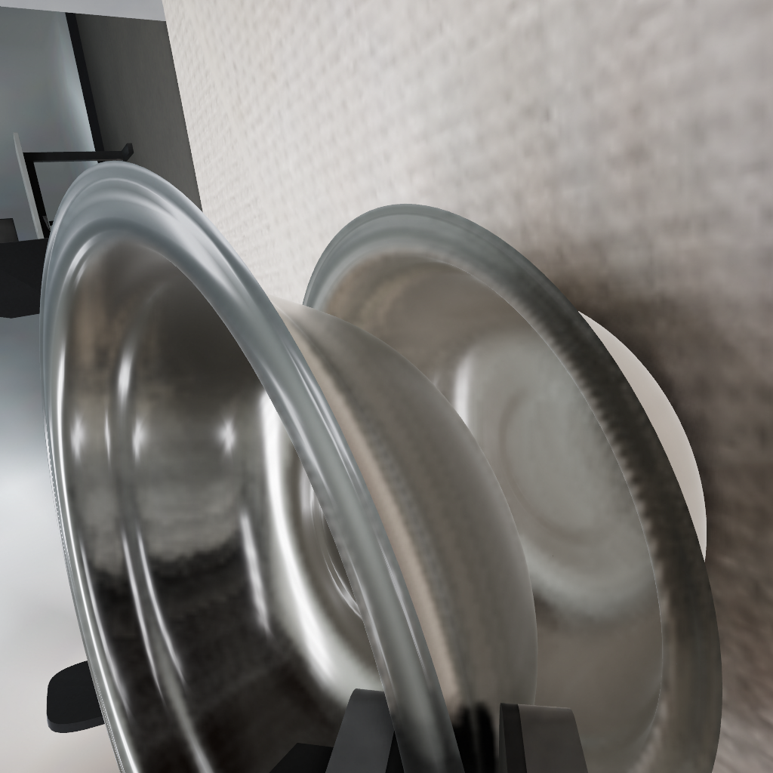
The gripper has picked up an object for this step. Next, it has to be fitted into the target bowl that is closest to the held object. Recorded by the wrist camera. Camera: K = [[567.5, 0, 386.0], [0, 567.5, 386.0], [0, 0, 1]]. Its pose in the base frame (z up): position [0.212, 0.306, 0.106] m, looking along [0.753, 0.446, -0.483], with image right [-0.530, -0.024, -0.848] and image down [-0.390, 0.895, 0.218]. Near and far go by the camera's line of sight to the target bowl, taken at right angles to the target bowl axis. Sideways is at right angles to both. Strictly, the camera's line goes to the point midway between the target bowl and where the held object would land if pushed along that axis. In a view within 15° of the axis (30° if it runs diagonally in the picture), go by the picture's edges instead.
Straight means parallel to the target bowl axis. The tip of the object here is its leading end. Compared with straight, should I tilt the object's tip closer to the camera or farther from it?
Closer to the camera.
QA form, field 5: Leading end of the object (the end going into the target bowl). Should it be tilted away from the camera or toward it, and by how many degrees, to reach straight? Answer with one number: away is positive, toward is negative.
-11°
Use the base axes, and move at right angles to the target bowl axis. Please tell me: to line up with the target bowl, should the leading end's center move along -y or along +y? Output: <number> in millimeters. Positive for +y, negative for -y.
+3.8
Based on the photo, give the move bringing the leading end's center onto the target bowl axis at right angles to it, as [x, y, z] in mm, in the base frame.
[4.7, 3.8, 0.0]
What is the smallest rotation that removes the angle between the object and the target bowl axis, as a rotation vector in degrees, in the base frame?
[-7, 8, 0]
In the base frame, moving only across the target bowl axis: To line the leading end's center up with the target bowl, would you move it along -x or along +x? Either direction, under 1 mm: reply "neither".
+x
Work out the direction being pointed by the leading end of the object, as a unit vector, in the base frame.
[0.14, 0.13, -0.98]
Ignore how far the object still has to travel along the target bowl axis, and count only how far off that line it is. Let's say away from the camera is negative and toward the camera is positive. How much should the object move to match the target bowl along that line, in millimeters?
-6.0 mm
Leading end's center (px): (376, 538)
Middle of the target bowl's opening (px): (418, 517)
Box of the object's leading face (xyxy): [283, 363, 522, 719]
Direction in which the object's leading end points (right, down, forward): [0.75, -0.15, 0.64]
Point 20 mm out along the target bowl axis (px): (338, 549)
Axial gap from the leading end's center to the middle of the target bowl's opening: 13.7 mm
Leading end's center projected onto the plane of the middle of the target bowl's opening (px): (431, 515)
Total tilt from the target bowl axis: 11°
